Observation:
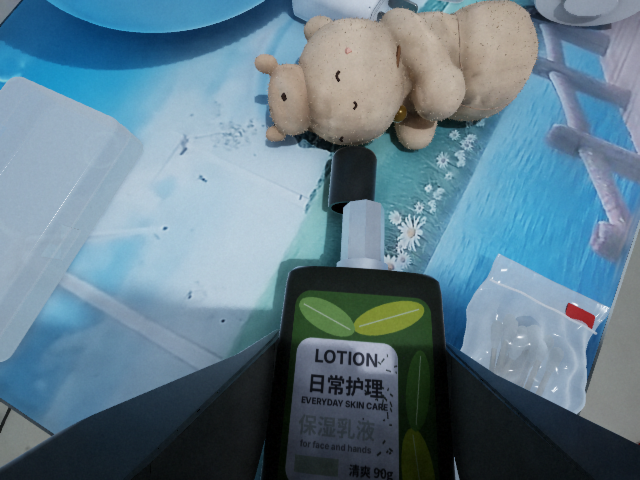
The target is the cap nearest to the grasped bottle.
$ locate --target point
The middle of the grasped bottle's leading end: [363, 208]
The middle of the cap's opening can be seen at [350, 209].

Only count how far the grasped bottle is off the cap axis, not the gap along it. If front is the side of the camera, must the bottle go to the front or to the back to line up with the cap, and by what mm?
To the back, 13.6 mm.
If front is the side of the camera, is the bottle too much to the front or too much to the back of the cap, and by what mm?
Too much to the front, 13.6 mm.
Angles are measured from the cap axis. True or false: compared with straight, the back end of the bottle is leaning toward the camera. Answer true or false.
true
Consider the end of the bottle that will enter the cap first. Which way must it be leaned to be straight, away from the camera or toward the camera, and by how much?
Toward the camera, 8°
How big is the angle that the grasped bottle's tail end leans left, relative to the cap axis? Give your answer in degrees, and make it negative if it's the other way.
-1
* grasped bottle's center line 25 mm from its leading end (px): [361, 268]
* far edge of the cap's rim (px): [350, 215]
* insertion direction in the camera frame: [0.09, -0.97, 0.21]
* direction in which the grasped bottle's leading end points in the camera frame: [0.08, -0.94, 0.33]
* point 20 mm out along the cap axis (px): [347, 252]
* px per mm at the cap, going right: 2.2
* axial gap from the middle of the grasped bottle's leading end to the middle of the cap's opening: 4.0 mm
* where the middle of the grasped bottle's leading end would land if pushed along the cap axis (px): [364, 199]
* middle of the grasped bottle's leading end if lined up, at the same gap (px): [350, 217]
